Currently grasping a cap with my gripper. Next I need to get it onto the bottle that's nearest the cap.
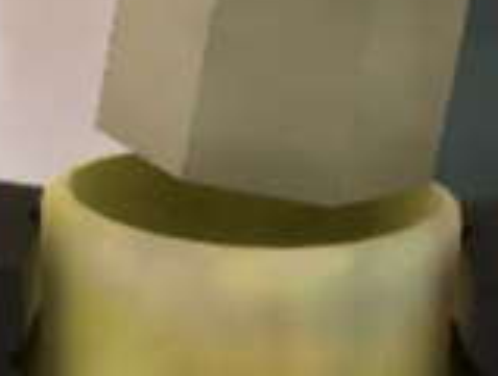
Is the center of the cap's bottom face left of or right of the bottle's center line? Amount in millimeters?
0 mm
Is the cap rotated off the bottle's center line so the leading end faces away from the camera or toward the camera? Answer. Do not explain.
Away
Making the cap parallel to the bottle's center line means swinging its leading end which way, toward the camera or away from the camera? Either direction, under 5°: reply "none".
none
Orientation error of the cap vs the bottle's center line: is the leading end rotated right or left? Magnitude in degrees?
Left, 8°
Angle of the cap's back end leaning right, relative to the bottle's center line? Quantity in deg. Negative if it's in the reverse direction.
8
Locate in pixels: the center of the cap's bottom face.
(252, 189)
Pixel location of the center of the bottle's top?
(265, 143)
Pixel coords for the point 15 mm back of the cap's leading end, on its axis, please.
(244, 349)
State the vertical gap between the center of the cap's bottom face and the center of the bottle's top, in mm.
4 mm
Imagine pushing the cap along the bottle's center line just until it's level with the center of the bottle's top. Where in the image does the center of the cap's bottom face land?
(260, 148)
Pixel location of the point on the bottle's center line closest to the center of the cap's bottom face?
(257, 184)
